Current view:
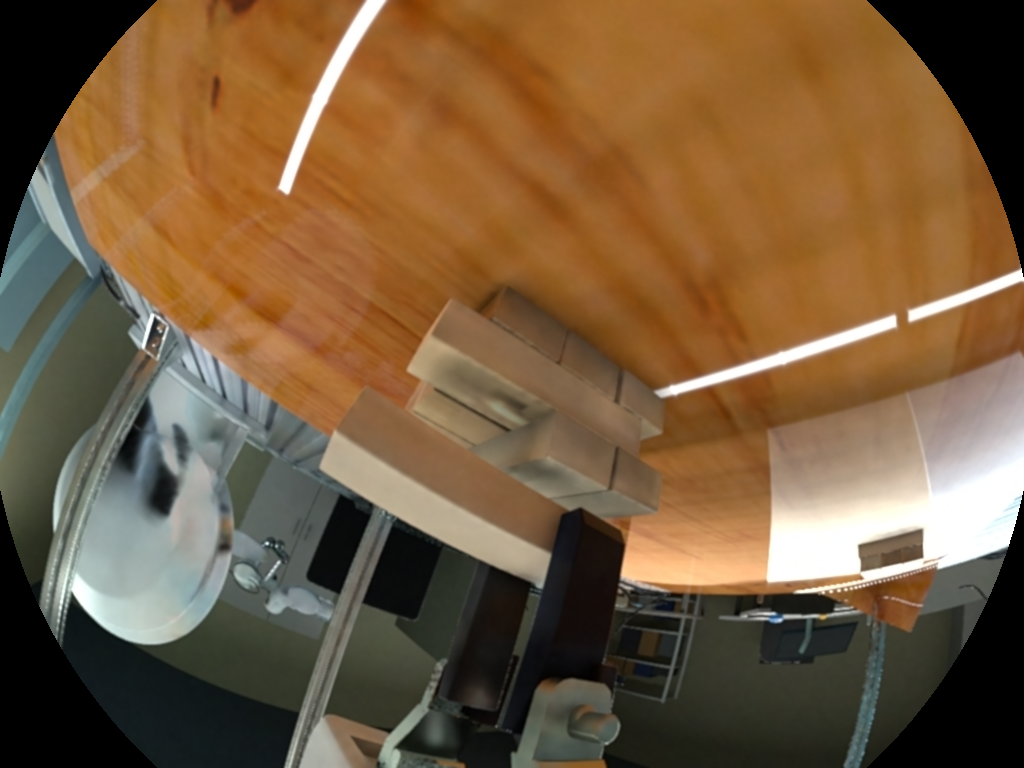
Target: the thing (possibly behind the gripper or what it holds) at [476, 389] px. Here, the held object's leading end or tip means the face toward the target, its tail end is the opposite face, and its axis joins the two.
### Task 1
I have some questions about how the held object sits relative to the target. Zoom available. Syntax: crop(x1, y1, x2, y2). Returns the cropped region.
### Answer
crop(190, 250, 660, 720)
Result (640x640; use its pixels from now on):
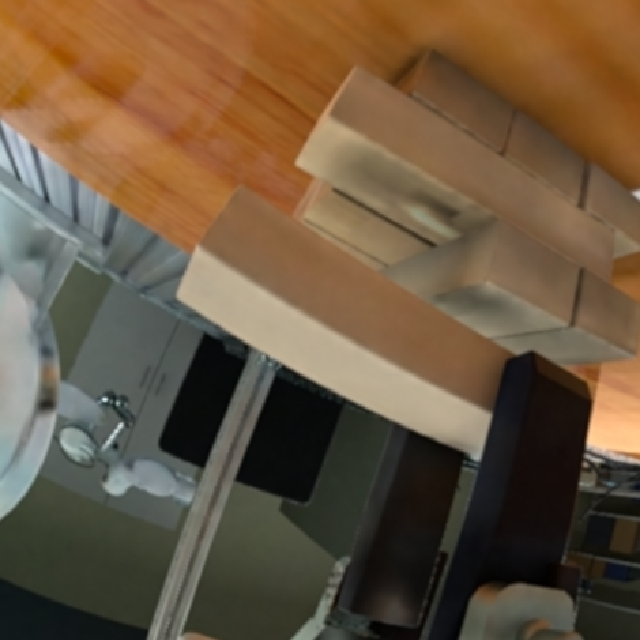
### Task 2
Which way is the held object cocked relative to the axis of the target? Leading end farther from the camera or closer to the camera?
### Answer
farther
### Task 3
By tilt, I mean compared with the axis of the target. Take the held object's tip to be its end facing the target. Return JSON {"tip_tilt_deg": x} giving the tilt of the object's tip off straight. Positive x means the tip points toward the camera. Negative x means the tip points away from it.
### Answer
{"tip_tilt_deg": -15}
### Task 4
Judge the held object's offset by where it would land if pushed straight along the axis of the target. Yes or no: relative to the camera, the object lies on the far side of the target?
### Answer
Yes
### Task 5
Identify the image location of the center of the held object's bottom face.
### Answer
[389, 319]
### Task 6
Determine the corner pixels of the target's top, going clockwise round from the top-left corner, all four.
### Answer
[326, 114], [498, 217], [438, 246], [291, 165]
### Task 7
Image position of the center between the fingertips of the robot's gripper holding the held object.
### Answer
[488, 394]
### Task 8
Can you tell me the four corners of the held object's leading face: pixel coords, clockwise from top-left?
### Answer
[241, 180], [565, 379], [491, 404], [210, 242]
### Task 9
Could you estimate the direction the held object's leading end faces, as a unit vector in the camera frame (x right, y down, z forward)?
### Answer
[0.22, -0.65, 0.73]
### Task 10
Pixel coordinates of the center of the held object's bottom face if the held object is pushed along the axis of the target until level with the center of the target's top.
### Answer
[426, 213]
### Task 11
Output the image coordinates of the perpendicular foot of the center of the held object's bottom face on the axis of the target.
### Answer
[347, 297]
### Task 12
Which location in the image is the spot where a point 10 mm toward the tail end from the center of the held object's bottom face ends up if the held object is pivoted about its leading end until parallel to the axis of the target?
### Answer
[372, 365]
